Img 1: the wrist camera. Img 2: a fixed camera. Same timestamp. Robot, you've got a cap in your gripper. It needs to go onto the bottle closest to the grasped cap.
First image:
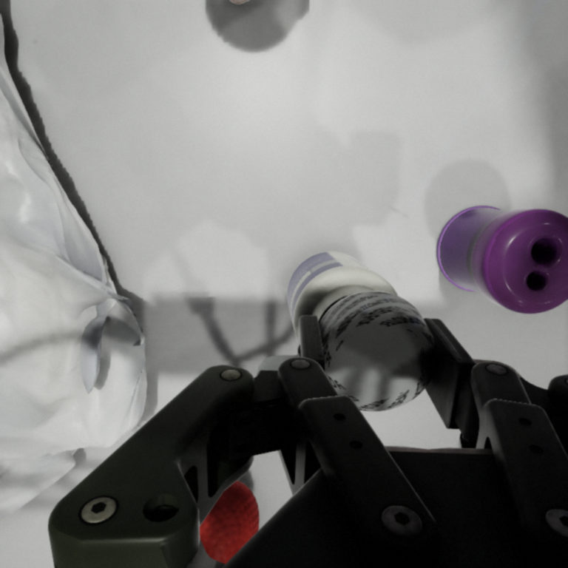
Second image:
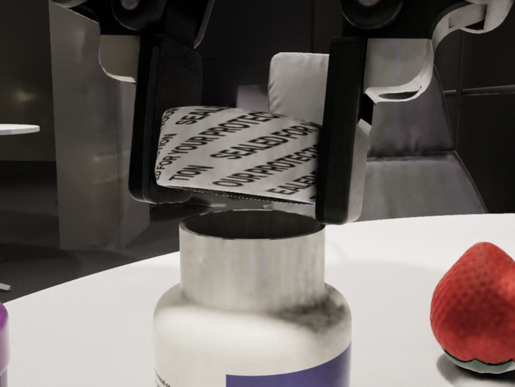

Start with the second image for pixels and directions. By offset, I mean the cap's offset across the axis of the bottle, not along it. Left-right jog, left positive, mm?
-2.5 mm
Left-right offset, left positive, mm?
2.5 mm
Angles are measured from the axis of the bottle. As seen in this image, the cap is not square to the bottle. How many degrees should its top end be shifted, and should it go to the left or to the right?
7 degrees, to the left
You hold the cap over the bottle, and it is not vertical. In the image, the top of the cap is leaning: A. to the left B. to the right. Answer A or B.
B
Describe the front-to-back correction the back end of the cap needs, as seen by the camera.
Leaning toward the camera
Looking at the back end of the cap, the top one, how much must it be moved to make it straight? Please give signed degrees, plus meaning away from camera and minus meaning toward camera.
-11°
